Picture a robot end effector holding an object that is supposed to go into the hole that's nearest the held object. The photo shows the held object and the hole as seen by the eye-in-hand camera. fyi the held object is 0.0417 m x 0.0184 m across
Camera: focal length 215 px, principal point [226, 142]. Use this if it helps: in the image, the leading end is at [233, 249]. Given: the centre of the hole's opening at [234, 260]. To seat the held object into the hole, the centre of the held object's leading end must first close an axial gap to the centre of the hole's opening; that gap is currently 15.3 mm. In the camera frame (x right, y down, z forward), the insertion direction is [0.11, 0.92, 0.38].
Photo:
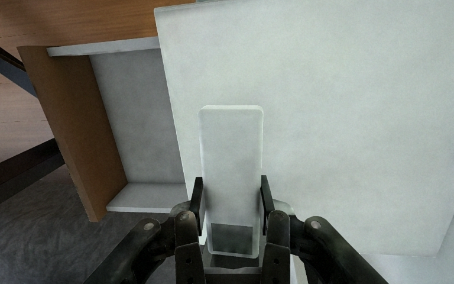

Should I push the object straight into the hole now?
No. Swing the object's tail end 4.7° left, pivoting on its leading end. Shift the object 1.8 mm to the far side. Then guide it straight in.
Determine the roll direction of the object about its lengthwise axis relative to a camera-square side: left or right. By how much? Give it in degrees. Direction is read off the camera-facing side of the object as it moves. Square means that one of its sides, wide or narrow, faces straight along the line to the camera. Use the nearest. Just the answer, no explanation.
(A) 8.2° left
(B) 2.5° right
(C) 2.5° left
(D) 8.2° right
A
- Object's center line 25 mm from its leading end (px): [233, 225]
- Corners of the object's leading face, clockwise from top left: [212, 239], [257, 243], [257, 260], [208, 254]
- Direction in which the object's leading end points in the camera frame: [0.03, 0.93, 0.36]
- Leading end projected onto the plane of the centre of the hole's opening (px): [235, 261]
